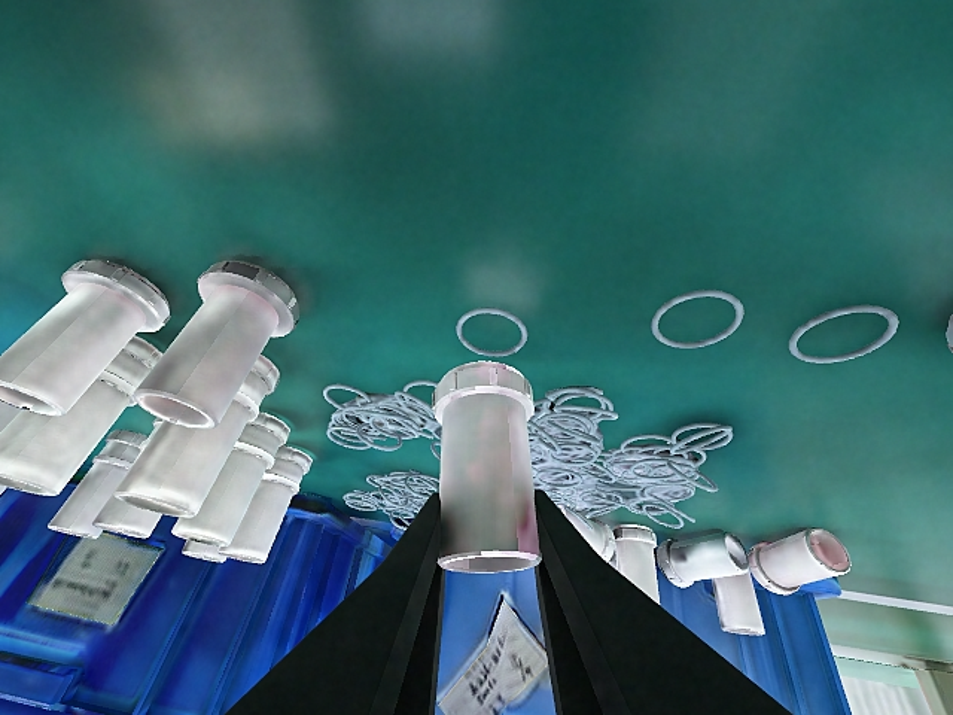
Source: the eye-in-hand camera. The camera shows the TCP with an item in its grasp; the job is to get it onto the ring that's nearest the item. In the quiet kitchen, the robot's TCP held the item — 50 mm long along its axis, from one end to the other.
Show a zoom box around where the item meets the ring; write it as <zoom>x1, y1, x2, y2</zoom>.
<zoom>320, 190, 690, 560</zoom>
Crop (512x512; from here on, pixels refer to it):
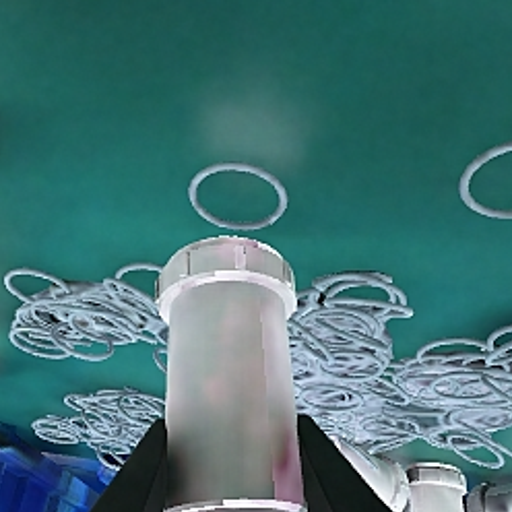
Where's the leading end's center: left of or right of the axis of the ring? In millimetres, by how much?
0.2 mm left
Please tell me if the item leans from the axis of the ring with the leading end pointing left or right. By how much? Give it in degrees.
9° left
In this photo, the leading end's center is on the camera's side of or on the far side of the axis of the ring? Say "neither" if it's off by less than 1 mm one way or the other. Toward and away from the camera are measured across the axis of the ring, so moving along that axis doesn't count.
Far side
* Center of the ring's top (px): [236, 200]
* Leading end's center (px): [225, 269]
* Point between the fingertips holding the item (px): [232, 440]
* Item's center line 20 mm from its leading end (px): [228, 352]
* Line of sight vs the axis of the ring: 50°
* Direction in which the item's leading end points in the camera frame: [-0.02, -0.80, 0.60]
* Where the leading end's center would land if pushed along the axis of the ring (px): [235, 204]
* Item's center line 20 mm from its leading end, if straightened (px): [212, 350]
